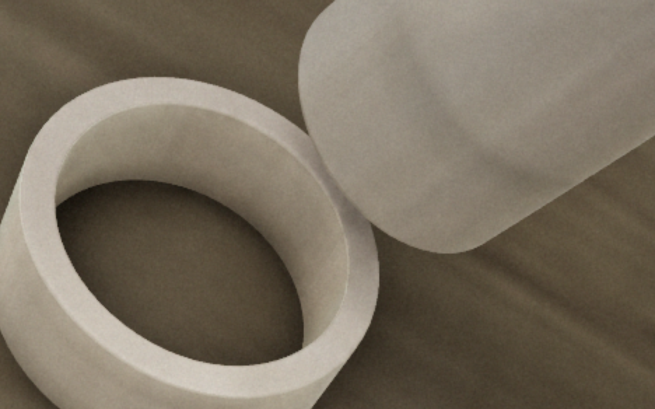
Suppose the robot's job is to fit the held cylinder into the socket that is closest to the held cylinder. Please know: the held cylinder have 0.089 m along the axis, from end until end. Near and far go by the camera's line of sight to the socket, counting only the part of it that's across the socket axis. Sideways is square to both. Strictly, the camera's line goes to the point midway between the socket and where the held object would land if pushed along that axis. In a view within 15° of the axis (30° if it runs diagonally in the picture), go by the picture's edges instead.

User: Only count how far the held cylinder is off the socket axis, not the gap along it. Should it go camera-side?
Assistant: Yes.
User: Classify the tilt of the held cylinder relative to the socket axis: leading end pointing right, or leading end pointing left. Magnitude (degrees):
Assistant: left, 16°
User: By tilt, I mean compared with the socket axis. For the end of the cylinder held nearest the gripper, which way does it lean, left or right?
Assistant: right
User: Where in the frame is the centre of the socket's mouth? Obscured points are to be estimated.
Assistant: [206, 229]
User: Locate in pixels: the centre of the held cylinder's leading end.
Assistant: [405, 127]
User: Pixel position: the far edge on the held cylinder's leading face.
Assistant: [449, 47]
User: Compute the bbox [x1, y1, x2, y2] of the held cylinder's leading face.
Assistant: [294, 1, 507, 255]
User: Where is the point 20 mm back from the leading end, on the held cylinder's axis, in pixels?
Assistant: [537, 30]
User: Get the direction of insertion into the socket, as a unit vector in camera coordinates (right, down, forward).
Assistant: [-0.37, 0.46, 0.81]
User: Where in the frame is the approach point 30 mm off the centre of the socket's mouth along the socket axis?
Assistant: [310, 41]
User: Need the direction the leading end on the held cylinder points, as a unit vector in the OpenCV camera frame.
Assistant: [-0.60, 0.32, 0.74]
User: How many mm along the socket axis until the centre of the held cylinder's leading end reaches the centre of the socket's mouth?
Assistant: 13 mm
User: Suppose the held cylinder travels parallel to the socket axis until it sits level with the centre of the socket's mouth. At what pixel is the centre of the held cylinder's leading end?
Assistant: [357, 199]
